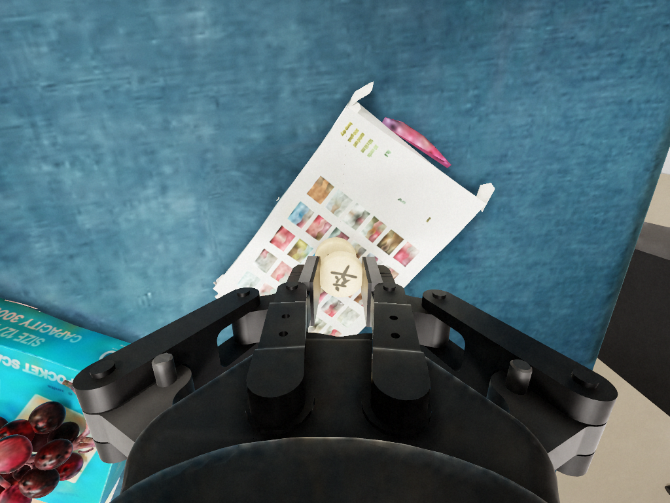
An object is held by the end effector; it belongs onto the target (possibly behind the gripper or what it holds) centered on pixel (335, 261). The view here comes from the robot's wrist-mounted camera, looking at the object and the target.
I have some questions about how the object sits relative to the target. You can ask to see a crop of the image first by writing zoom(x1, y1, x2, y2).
zoom(300, 220, 410, 330)
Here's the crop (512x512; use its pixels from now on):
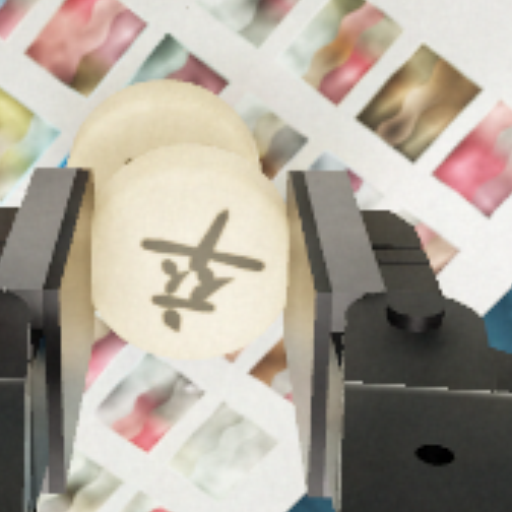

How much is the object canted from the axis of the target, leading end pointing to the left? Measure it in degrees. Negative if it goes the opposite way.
0.1

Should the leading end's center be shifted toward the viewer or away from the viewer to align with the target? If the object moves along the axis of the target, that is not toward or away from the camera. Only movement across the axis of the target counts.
Toward

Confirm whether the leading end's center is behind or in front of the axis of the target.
Behind

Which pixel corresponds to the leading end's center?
(189, 236)

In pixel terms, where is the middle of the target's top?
(162, 193)

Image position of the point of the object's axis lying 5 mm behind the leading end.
(189, 252)

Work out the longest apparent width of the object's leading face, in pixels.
203

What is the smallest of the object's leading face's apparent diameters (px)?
185

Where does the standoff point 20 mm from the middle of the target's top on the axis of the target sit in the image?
(157, 257)

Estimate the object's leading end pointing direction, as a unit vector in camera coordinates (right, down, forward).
[0.03, -0.34, 0.94]

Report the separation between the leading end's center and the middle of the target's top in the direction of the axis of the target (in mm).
4.6

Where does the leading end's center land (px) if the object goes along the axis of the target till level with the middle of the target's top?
(190, 222)
